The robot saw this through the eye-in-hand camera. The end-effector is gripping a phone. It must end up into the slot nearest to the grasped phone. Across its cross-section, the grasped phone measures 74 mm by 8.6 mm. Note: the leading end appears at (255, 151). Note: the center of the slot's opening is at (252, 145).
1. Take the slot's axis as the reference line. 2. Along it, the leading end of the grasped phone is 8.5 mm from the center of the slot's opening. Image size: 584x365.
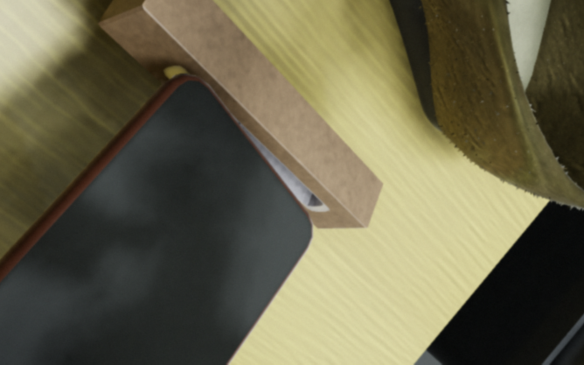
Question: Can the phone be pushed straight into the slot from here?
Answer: Not yet. Tilt the phone's back end 11.9 degrees right, pivoting on its leading end. Move the phone 2 mm left and 14 mm away from the camera. Then guide it straight in.
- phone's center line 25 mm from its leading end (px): (209, 209)
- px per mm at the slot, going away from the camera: 1.4
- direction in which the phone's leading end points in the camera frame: [0.55, -0.71, 0.44]
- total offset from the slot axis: 14 mm
